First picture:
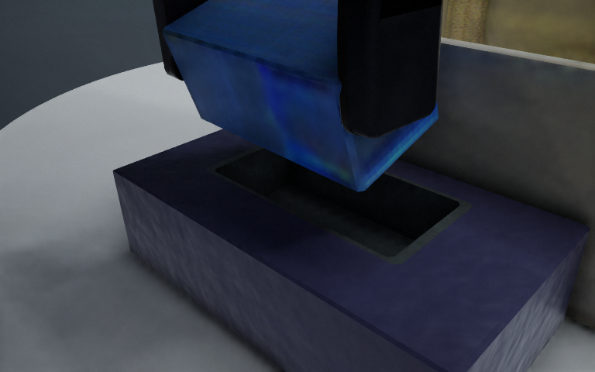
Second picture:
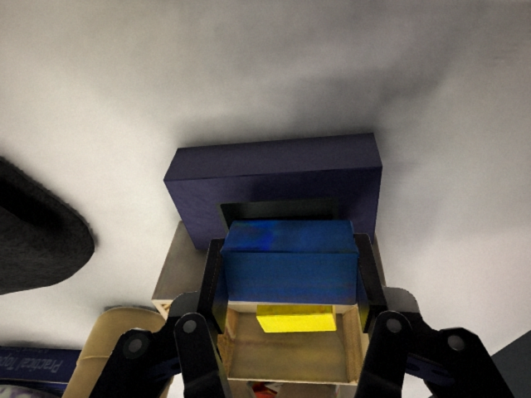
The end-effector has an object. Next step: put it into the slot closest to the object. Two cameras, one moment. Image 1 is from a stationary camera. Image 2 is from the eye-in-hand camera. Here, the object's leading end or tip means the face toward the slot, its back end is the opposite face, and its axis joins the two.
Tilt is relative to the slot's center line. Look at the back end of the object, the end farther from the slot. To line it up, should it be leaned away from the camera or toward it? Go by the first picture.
Away
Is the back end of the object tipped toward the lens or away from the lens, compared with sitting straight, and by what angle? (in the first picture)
Toward the lens, 14°
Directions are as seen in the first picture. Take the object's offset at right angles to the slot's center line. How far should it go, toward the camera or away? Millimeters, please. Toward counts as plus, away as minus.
+6 mm
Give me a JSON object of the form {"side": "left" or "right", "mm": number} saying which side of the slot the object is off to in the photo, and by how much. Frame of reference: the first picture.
{"side": "left", "mm": 5}
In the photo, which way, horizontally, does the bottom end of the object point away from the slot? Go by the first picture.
Right
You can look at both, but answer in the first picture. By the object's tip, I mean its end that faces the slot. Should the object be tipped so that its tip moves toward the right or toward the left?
Its tip should move toward the left.
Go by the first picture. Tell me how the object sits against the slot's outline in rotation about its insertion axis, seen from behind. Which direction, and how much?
Clockwise, 2 degrees
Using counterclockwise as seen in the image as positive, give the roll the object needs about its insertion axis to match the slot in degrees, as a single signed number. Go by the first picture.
2
